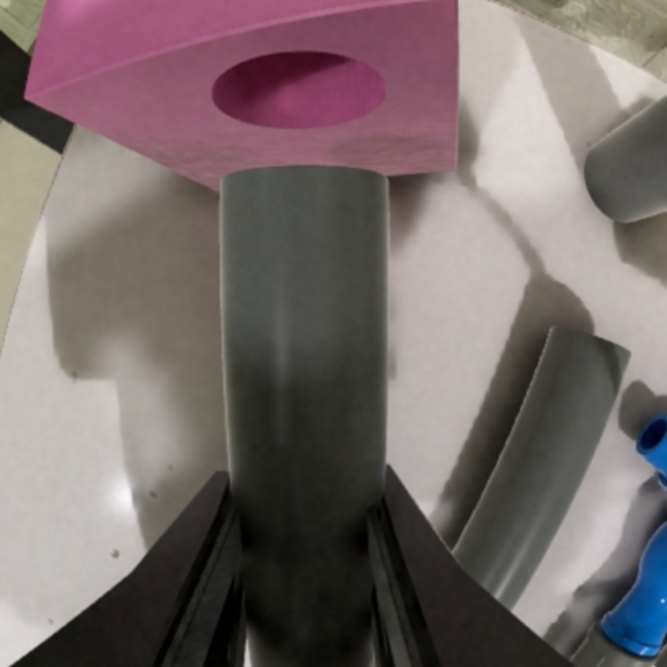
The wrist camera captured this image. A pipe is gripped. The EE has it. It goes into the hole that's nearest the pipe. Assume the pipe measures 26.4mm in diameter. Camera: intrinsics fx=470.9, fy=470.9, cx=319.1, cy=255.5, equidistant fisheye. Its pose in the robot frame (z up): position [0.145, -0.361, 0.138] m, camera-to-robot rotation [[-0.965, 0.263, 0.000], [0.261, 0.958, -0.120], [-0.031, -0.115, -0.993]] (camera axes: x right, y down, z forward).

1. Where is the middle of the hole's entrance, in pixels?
(299, 96)
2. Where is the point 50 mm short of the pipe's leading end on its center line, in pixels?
(307, 478)
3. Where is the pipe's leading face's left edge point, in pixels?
(221, 180)
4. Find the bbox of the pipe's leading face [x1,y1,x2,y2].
[220, 164, 387, 190]
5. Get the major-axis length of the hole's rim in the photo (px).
176 px
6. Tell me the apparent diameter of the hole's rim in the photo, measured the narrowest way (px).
77 px
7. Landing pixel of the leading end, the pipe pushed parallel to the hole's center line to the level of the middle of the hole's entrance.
(302, 90)
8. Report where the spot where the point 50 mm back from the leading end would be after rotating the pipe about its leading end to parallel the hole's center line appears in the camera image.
(314, 494)
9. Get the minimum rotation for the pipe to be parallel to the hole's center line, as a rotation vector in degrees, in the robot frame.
[7, -2, 2]
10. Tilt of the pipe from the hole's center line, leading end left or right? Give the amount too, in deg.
right, 1°
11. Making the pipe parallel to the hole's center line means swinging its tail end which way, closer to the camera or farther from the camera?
closer
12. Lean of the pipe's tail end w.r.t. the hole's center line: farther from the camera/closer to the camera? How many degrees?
farther, 8°
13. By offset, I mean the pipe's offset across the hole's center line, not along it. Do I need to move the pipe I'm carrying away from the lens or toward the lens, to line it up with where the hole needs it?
I need to move it away from the lens.
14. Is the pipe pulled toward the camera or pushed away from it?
pulled
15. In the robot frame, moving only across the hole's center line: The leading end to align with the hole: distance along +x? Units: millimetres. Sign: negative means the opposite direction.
+0.6
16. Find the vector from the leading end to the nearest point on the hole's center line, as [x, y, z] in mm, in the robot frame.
[0.6, -0.1, -2.3]
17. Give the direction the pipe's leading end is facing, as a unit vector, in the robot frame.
[-0.26, -0.96, 0.13]
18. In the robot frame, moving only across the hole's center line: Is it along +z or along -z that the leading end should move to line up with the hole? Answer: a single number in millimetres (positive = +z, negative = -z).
-2.3
